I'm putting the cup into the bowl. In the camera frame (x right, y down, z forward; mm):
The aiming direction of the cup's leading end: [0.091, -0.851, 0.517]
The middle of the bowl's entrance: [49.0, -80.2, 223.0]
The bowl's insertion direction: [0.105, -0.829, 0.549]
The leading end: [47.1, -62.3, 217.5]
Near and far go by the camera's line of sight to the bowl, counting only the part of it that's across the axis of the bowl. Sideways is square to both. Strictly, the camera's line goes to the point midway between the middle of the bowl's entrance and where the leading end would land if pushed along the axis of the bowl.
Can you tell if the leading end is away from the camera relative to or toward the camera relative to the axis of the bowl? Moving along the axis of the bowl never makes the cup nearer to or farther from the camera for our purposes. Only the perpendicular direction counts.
Away
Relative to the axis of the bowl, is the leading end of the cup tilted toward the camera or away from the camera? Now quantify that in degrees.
2° toward
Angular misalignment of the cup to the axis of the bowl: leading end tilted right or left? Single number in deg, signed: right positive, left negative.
0
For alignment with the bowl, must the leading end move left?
No
